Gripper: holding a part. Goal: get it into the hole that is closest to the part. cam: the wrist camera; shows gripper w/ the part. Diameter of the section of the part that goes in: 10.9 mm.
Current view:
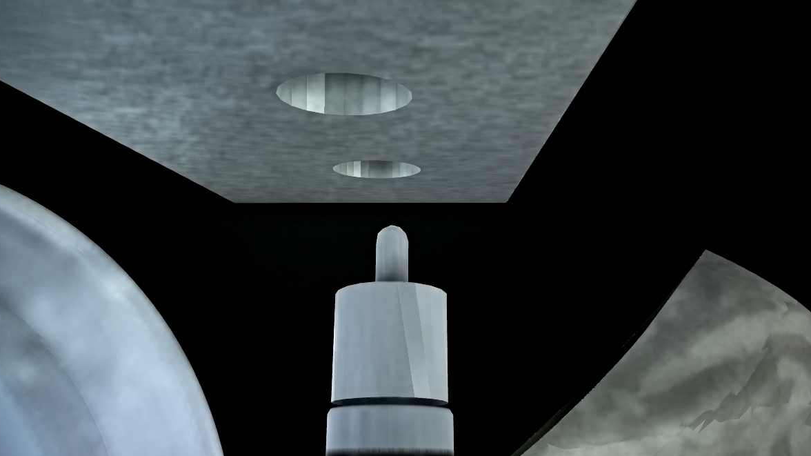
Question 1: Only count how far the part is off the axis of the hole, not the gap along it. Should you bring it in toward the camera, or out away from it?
Out away from it

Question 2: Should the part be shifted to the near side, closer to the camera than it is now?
No

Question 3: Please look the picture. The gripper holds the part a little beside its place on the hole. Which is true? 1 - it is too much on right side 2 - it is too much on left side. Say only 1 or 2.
1

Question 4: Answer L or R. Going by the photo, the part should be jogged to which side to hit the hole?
L

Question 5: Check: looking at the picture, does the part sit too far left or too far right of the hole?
Too far right

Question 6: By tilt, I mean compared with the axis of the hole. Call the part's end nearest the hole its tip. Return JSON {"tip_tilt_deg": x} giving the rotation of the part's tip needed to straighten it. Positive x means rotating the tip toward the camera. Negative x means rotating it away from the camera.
{"tip_tilt_deg": 12.9}
